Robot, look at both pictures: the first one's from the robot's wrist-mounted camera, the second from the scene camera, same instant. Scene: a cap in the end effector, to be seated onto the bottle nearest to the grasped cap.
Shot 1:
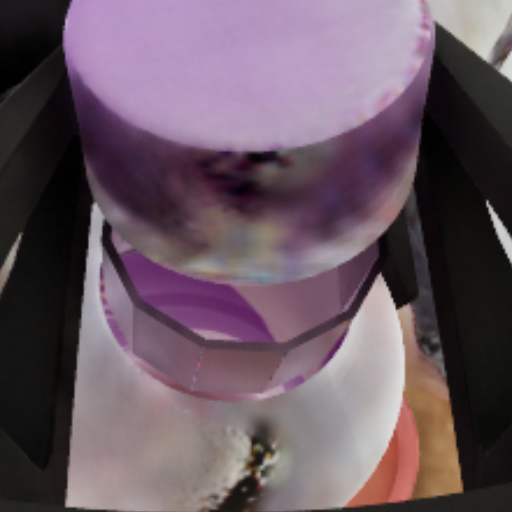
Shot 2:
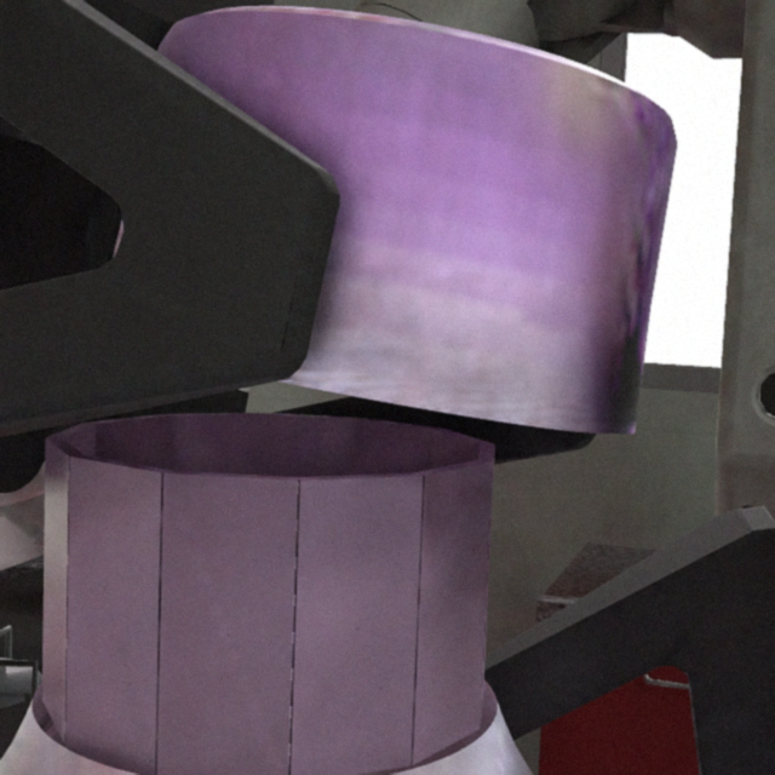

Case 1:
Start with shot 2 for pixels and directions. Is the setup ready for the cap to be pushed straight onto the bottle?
No. Swing the cap's upper end 8° to the left and 3° toward the viewer, pivoting on its bottom. Shift the cap 8 mm to the left and 6 mm away from the viewer. Then slide it straight on.
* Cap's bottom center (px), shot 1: x=250, y=142
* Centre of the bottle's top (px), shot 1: x=248, y=219
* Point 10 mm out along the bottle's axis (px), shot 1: x=257, y=187
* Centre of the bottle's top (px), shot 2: x=275, y=440
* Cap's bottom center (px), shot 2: x=364, y=385
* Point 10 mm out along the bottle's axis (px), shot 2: x=278, y=335
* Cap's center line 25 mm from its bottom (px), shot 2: x=415, y=112
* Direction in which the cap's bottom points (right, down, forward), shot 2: [-0.18, 0.98, 0.04]
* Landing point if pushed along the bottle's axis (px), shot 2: x=362, y=452
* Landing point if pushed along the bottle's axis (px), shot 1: x=246, y=163
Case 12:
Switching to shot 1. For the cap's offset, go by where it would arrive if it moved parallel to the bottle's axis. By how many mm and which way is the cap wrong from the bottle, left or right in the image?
2 mm left
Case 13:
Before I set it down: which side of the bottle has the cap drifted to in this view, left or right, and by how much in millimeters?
Left, 2 millimeters
